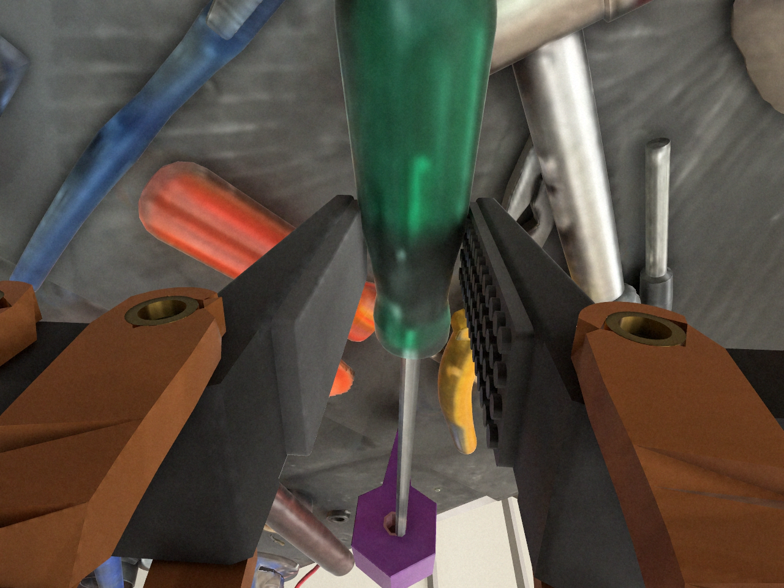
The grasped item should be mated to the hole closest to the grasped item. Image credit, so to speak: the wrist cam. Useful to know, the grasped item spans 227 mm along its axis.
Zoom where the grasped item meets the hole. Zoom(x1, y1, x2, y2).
zoom(350, 488, 450, 588)
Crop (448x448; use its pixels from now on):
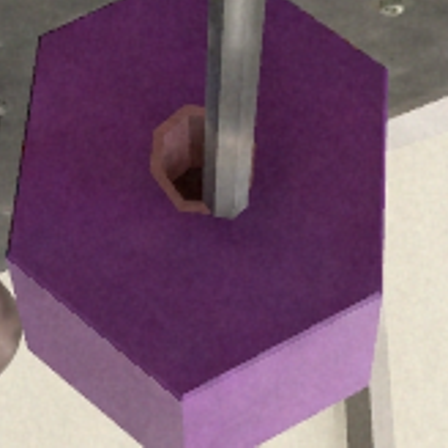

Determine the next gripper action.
Tilt the grasped item's back end 3 deg nearer to the camera, pivoting on its leading end. Move the grasped item 2.5 mm to the left and 4.8 mm further from the camera. Then guide it straight in.
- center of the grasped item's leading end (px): x=225, y=197
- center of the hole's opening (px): x=202, y=158
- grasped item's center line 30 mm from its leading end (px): x=227, y=67
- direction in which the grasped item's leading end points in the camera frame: [0.01, 0.77, 0.64]
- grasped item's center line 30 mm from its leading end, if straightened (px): x=224, y=86
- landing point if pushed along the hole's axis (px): x=226, y=204
